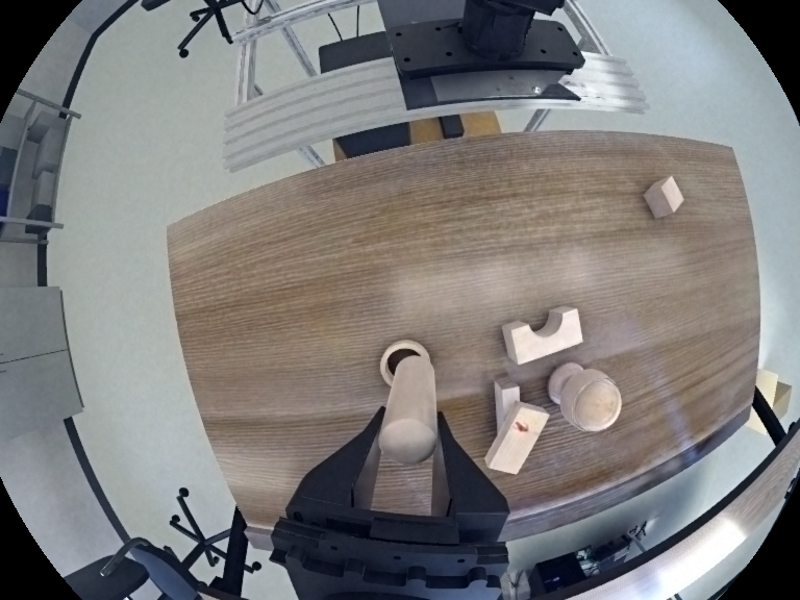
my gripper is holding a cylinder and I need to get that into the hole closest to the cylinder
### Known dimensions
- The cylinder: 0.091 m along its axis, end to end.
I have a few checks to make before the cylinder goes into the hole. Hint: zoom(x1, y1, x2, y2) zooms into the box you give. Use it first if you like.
zoom(350, 320, 500, 470)
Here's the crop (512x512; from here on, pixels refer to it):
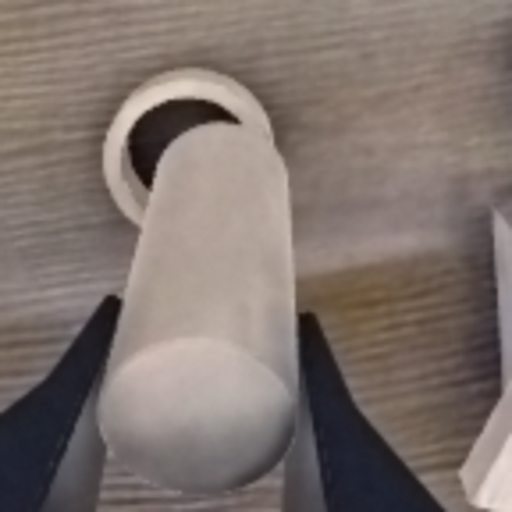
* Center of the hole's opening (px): [188, 162]
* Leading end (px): [221, 184]
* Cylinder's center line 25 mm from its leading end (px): [217, 231]
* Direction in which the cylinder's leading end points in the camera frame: [0.08, -0.16, 0.98]

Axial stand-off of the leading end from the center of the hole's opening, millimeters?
Unclear from this far: about 2 to 29 mm. A closer look would help.
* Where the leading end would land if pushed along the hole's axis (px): [223, 166]
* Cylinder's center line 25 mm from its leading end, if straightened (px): [217, 219]

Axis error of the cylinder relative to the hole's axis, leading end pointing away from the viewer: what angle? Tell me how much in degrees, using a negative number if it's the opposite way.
-6

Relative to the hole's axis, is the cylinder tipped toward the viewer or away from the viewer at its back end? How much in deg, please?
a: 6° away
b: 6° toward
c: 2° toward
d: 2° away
a
